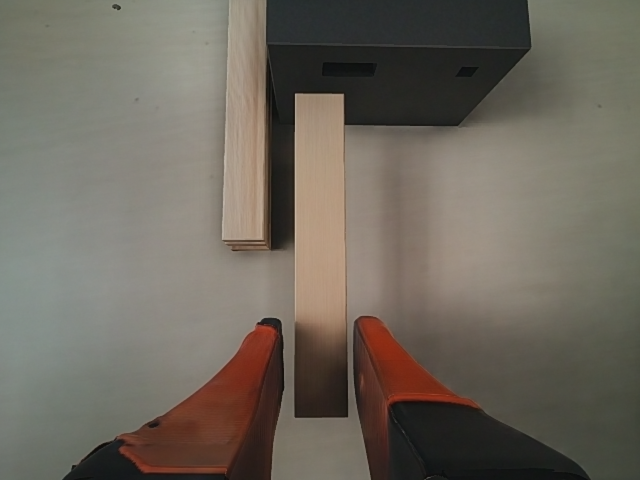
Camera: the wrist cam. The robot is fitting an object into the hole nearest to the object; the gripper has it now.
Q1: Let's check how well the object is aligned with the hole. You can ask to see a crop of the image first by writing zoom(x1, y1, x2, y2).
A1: zoom(200, 40, 440, 280)
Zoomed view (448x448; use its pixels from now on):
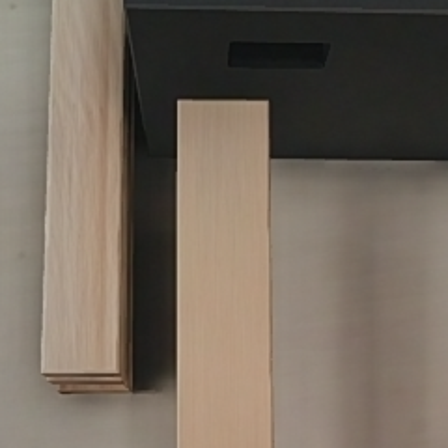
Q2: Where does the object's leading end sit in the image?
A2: (222, 107)
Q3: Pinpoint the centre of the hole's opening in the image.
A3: (277, 56)
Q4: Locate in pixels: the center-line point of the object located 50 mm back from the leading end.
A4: (224, 369)
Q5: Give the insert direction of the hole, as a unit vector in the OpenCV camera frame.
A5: [-0.01, -0.99, 0.13]
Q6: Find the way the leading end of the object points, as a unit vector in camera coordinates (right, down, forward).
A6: [0.00, -0.99, 0.11]
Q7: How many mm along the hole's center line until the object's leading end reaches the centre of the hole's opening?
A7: 10 mm
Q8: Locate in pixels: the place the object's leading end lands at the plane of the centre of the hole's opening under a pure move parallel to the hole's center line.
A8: (222, 56)
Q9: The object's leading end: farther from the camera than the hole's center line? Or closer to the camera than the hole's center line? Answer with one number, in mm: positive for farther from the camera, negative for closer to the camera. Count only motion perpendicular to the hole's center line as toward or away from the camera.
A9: -1
